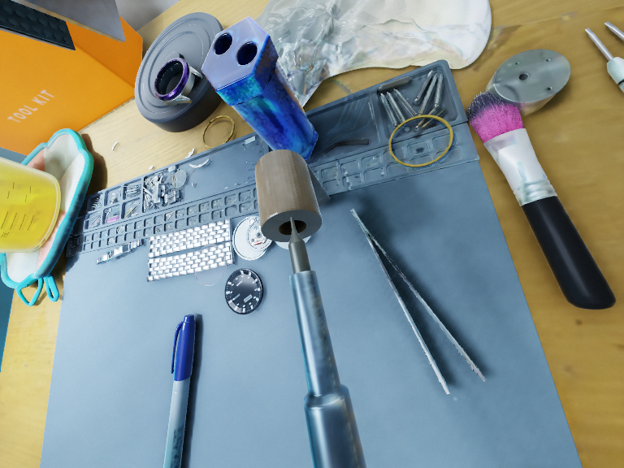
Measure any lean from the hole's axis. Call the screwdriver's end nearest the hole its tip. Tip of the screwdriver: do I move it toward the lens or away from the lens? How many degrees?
Away from the lens, 6°
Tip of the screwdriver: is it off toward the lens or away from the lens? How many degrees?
Toward the lens, 6°
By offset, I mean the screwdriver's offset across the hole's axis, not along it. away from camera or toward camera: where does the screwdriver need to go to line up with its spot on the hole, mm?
away from camera, 9.6 mm
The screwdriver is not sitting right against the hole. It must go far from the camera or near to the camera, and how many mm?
Far from the camera, by 9.6 mm.
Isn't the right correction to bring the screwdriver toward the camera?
No
